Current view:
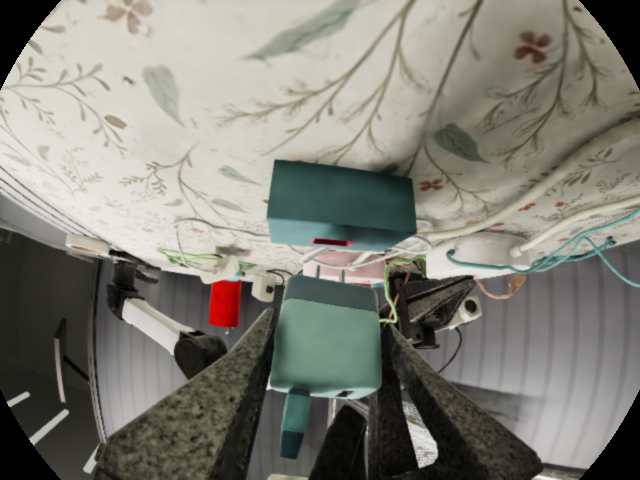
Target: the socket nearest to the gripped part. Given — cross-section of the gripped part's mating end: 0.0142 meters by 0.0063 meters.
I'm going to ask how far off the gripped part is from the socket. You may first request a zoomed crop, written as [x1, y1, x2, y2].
[240, 230, 390, 380]
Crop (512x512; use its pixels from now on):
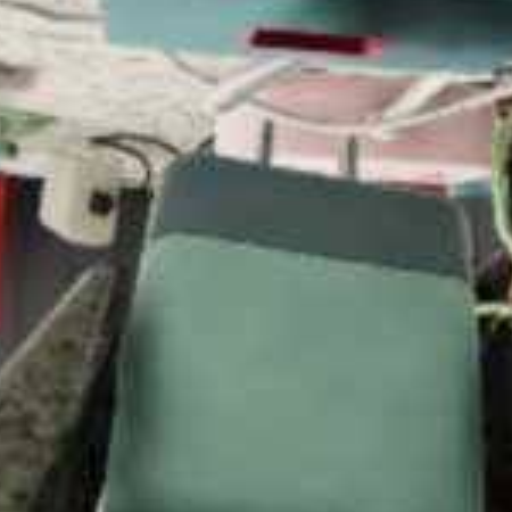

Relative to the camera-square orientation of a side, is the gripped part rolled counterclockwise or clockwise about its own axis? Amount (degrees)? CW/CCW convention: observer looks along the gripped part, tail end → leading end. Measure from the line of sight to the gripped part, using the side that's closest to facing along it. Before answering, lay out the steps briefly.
Across its leading end, its midline runs from (261, 127) to (351, 144)
Square to the camera, that would run from (260, 133) to (353, 138)
So it's rolled about 13° clockwise
So: clockwise, 13°

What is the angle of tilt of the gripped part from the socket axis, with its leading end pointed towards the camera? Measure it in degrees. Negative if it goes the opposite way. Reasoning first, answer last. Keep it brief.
If it were straight, the gripped part would be seen about 82° from end-on
It's seen about 50° from end-on
Its tail end leans 82 - 50 = 32° towards the camera, so its leading end points away from the camera
So: -32

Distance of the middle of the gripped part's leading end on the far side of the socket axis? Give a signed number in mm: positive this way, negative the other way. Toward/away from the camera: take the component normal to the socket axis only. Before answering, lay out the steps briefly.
Leading end at (306, 135), socket at (313, 42)
Gap along the axis ≈ 14.2 mm
Pushed straight in, it lands at (310, 44)
Its miss has a component of 1.7 px away from the camera
Scale that way ≈ 1.61 px/mm
Offset = 1.7 / 1.61 = 1.1 mm
So: 1.1

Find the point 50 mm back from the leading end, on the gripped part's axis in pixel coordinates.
(289, 458)

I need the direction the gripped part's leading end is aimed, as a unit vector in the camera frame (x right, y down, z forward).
[0.06, -0.68, 0.73]

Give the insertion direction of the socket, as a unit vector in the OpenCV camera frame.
[0.05, -0.97, 0.26]

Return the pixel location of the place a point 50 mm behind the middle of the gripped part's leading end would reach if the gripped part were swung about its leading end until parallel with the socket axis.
(291, 464)
